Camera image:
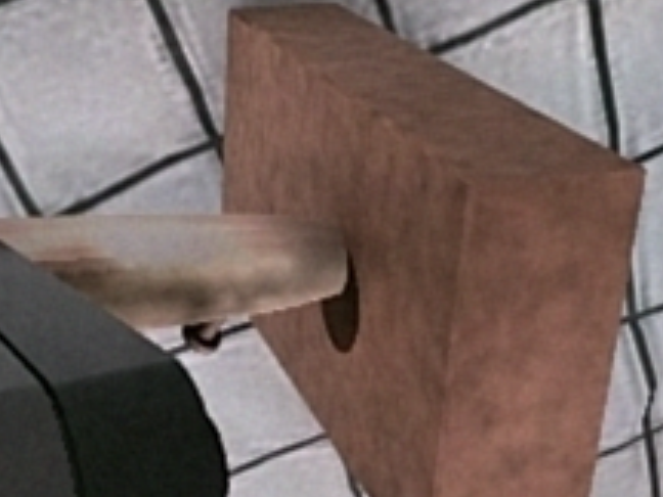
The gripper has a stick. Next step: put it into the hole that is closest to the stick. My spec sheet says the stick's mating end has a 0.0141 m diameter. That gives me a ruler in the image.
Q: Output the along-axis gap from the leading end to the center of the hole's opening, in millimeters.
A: 1.7 mm
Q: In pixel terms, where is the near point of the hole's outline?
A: (359, 295)
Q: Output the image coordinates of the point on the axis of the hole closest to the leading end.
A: (327, 296)
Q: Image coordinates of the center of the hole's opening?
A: (338, 296)
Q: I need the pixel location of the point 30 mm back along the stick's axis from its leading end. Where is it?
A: (125, 273)
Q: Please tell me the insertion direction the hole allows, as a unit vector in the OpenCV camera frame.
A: [0.99, -0.08, 0.12]
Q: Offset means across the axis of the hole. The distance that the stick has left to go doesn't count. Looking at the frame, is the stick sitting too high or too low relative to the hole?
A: Too high
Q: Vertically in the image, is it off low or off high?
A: High
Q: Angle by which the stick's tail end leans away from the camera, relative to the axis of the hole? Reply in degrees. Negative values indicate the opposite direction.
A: 0
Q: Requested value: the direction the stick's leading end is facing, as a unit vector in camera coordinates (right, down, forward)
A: [0.99, -0.08, 0.11]
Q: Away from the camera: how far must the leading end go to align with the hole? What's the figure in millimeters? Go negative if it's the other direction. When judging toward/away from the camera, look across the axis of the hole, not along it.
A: 4.8
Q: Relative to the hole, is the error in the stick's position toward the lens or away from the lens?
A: Toward the lens
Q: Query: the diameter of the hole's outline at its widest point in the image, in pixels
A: 116 px
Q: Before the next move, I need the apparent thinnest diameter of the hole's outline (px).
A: 39 px
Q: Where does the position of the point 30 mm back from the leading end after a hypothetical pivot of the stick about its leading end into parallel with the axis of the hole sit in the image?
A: (125, 273)
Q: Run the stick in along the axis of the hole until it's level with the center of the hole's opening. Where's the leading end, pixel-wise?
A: (347, 256)
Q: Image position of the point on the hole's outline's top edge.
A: (334, 237)
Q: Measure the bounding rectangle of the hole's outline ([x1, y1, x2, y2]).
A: [319, 237, 359, 354]
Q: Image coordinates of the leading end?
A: (335, 257)
